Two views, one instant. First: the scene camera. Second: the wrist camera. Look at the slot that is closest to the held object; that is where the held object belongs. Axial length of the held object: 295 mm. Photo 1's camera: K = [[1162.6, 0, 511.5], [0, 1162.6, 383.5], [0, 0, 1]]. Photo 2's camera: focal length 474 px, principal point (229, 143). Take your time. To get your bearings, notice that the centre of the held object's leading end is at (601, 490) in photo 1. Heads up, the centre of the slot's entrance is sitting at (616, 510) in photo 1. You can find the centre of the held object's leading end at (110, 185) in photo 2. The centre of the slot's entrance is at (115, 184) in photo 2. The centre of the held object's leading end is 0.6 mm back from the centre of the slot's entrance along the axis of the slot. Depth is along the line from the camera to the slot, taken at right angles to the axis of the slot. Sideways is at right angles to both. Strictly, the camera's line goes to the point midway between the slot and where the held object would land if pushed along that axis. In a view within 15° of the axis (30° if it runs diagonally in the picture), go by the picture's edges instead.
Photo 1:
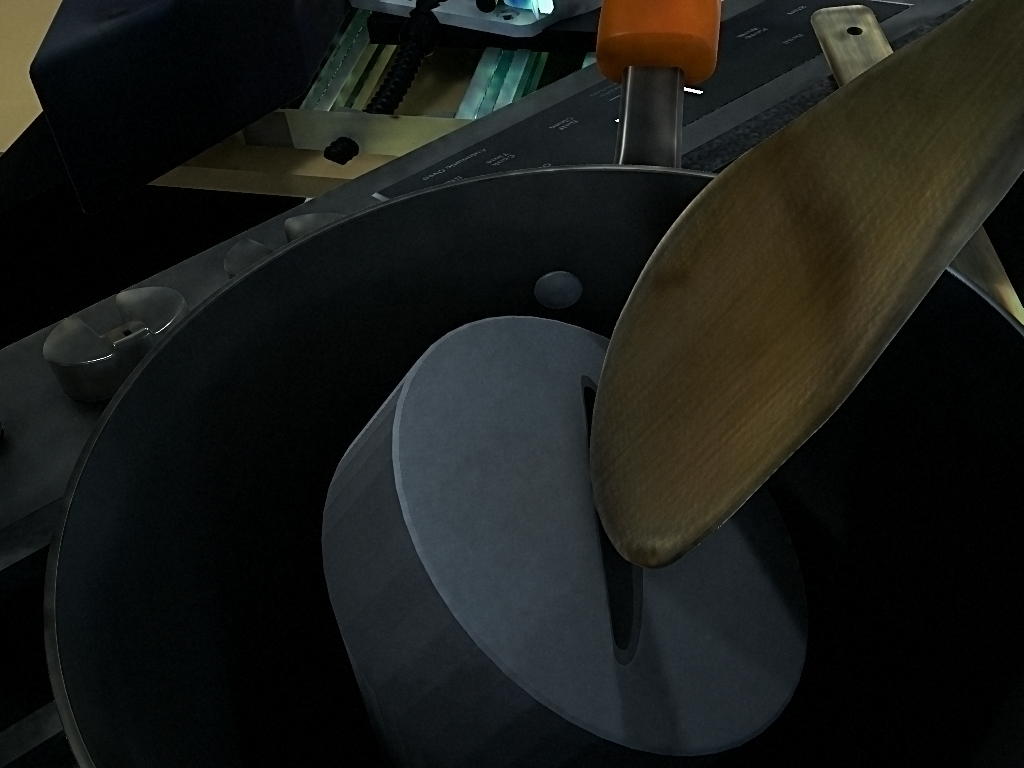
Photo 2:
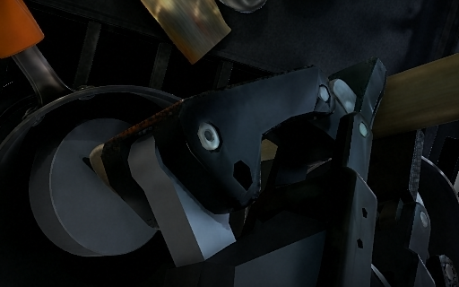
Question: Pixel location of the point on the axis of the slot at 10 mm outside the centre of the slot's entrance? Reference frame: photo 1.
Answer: (648, 483)
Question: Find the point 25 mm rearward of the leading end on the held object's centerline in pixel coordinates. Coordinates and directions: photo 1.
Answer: (677, 409)
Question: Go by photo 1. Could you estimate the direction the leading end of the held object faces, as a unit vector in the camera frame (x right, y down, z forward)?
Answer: [-0.48, 0.62, 0.62]
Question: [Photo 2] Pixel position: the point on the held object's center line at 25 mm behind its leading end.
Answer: (129, 180)
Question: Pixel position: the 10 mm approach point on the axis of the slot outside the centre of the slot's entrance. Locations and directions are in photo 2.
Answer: (124, 182)
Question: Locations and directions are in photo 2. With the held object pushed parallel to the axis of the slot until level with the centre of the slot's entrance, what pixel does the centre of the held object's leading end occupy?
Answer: (110, 185)
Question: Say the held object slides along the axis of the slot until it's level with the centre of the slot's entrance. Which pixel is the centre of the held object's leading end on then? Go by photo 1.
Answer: (600, 492)
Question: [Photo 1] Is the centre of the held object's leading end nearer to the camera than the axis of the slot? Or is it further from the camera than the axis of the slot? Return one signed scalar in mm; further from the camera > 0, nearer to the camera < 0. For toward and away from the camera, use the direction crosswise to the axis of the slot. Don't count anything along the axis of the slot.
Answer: -0.1
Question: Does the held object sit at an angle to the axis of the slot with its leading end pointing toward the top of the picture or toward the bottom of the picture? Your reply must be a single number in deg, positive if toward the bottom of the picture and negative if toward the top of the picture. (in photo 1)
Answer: +3
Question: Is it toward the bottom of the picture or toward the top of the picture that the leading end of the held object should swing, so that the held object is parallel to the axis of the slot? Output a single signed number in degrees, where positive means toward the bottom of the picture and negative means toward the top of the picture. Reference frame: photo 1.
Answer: -3
